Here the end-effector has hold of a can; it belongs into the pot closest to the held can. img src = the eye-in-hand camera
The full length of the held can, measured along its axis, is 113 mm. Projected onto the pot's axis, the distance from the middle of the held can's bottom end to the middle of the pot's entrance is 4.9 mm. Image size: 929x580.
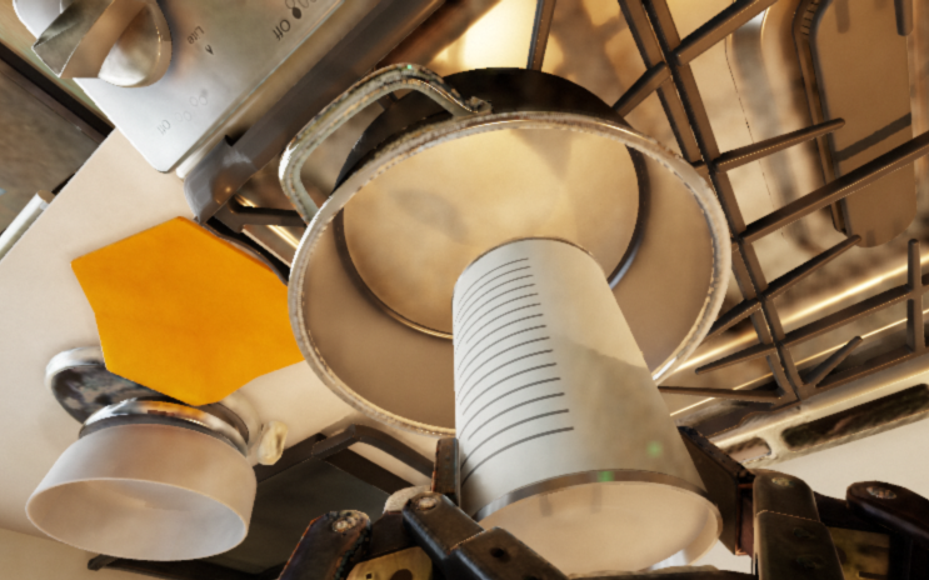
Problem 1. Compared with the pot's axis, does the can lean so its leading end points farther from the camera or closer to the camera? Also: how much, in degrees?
Farther, 4°
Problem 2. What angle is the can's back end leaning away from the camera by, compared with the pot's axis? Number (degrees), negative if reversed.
-4
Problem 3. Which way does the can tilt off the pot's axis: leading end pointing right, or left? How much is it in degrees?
Right, 1°
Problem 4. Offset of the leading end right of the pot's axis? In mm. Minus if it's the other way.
11.6
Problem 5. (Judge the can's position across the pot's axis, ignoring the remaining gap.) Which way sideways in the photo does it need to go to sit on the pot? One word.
left
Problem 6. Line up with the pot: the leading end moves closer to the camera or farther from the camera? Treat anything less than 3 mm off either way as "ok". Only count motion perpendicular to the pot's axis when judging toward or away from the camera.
Farther
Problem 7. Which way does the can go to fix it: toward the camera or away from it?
Away from the camera, 21.3 mm.
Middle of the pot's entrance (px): [510, 329]
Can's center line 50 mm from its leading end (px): [547, 381]
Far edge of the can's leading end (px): [539, 354]
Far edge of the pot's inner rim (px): [536, 434]
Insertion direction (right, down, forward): [-0.07, -0.67, 0.74]
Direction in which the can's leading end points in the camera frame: [-0.04, -0.62, 0.78]
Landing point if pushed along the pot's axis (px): [527, 295]
